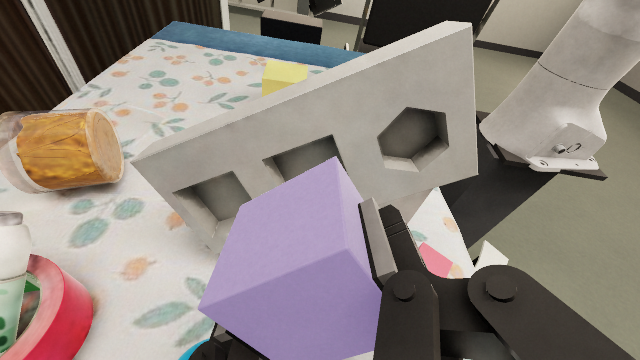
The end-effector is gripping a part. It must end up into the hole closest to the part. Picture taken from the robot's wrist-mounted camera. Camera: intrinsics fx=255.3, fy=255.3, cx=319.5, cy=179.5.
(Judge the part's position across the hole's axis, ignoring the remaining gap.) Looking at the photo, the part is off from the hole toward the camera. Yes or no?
Yes

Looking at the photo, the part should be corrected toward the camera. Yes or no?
No

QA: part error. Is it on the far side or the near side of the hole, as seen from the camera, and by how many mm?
Near side, 16 mm

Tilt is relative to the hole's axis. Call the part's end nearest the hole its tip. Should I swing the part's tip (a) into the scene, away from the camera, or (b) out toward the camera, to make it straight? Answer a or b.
b

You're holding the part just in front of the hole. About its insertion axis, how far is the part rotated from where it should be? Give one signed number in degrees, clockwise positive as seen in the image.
-9.5°

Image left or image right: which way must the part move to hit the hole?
Image left

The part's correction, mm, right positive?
-2 mm

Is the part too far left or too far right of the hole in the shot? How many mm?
Right, 2 mm
